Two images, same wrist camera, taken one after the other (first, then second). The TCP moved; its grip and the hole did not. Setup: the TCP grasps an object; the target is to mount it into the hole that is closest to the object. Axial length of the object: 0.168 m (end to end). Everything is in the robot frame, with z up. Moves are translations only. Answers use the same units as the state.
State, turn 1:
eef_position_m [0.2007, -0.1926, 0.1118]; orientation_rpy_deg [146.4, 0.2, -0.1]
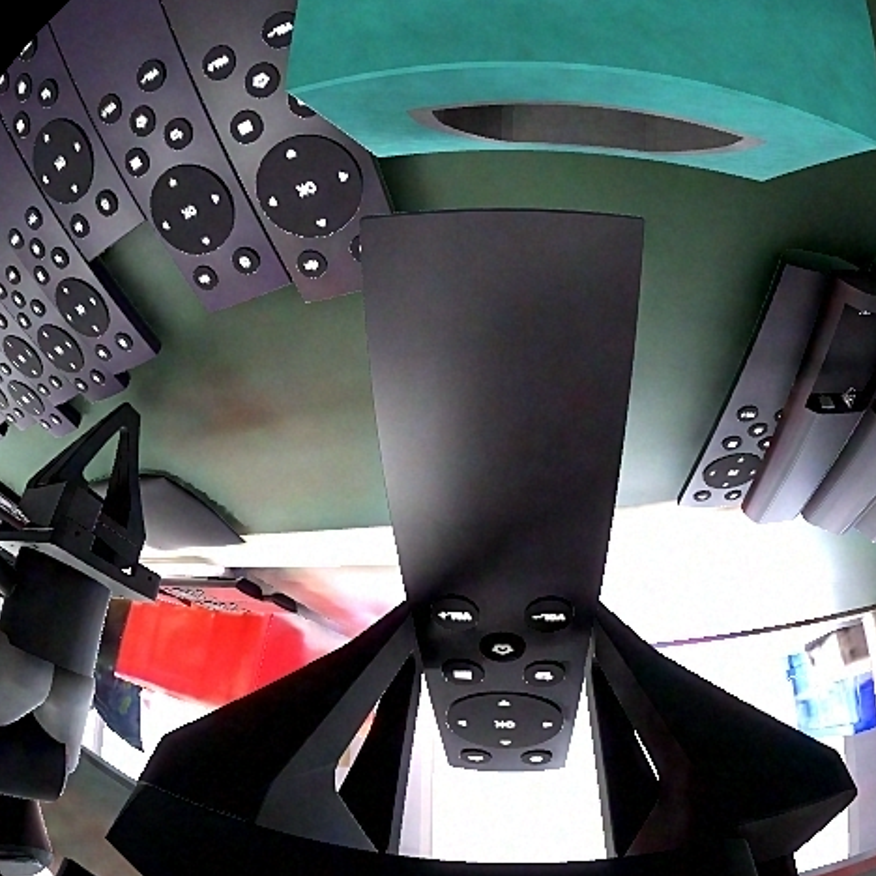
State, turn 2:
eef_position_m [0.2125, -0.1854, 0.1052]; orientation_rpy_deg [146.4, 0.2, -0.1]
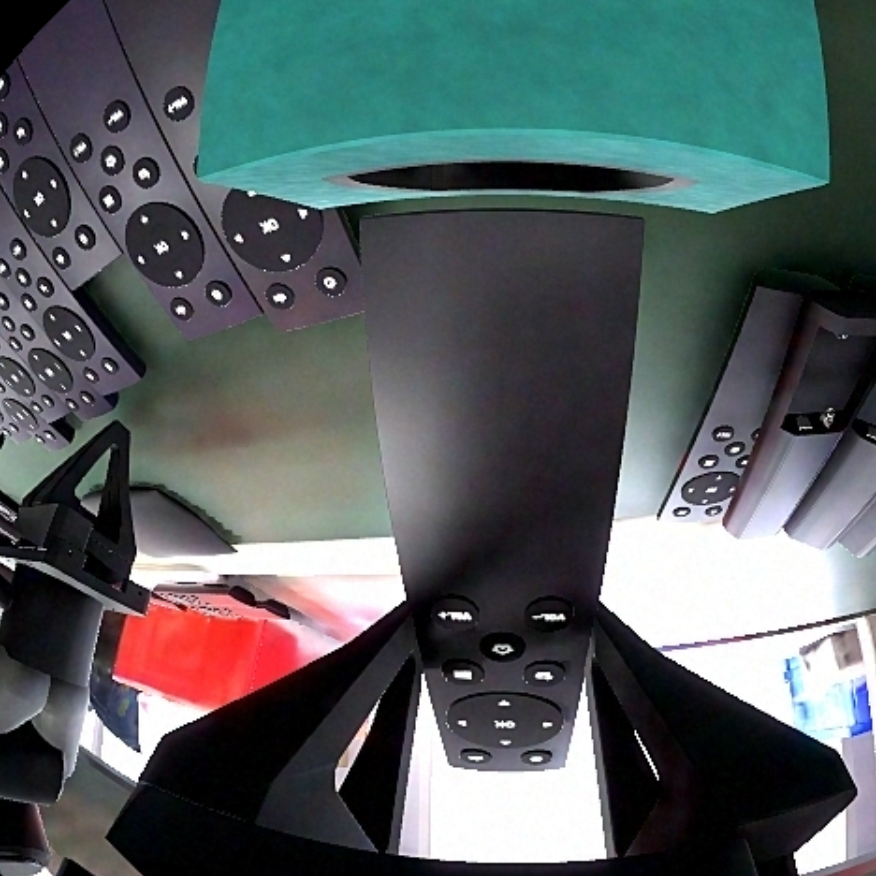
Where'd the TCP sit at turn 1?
[0.2007, -0.1926, 0.1118]
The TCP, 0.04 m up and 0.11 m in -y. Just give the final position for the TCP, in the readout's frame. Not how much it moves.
[0.2125, -0.2954, 0.1452]
